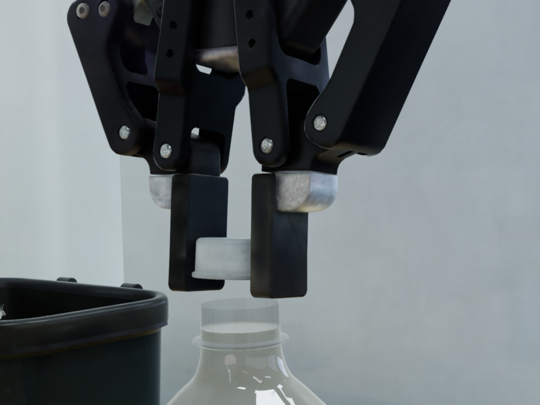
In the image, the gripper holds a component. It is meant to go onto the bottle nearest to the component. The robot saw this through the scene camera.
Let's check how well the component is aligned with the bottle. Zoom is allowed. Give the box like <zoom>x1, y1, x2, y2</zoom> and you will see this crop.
<zoom>150, 210, 320, 380</zoom>
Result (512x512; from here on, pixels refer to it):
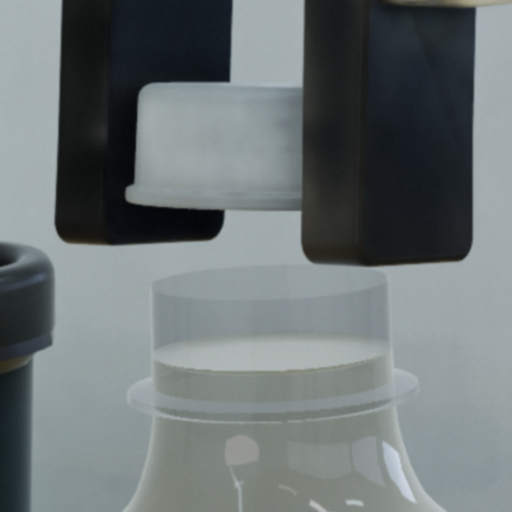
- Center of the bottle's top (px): [272, 350]
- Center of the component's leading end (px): [265, 202]
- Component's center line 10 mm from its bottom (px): [266, 107]
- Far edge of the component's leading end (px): [264, 195]
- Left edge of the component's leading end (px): [125, 200]
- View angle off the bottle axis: 80°
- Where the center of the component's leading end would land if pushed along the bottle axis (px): [270, 350]
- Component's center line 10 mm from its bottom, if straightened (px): [262, 107]
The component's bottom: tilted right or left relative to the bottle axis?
Left
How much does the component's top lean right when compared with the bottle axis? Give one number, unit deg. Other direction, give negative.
+3
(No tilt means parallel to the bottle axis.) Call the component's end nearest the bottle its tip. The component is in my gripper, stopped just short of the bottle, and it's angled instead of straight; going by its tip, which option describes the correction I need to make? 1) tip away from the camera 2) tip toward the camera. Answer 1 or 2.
1
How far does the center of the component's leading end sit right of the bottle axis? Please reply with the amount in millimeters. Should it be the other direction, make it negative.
-0.2
